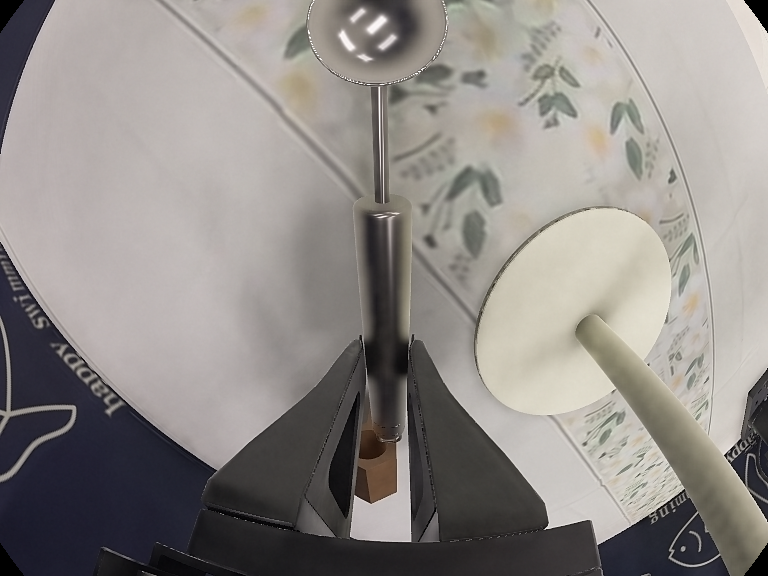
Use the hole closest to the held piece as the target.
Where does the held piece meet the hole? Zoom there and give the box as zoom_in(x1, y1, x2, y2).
zoom_in(330, 350, 470, 490)
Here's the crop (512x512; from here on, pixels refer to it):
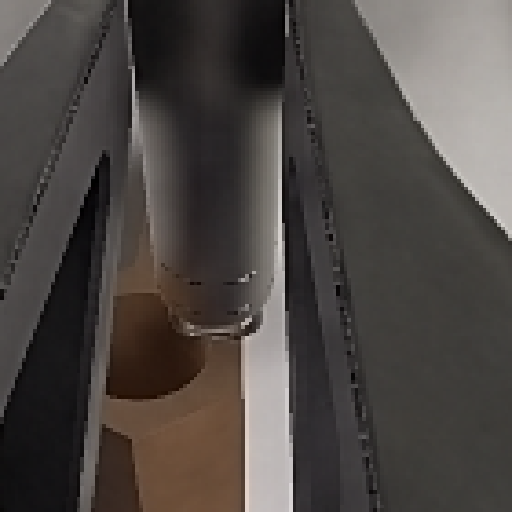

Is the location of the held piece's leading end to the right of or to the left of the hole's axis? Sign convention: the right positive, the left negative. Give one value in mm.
11

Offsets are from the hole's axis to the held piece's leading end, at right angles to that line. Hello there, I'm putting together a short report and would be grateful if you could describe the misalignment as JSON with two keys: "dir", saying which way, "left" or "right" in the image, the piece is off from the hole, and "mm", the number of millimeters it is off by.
{"dir": "right", "mm": 11}

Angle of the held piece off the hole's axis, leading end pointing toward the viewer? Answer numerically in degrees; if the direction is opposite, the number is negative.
-11

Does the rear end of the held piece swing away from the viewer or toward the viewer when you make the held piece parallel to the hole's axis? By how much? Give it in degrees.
Away, 11°
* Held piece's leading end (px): (216, 338)
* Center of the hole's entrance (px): (139, 344)
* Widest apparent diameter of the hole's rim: 141 px
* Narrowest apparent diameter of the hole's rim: 107 px
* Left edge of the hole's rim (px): (68, 348)
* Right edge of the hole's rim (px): (210, 339)
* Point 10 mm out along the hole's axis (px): (134, 300)
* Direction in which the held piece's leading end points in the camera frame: [0.03, 0.82, 0.57]
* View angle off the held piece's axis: 27°
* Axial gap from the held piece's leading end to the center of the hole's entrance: 0 mm
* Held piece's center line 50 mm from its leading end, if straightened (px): (205, 65)
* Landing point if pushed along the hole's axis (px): (217, 339)
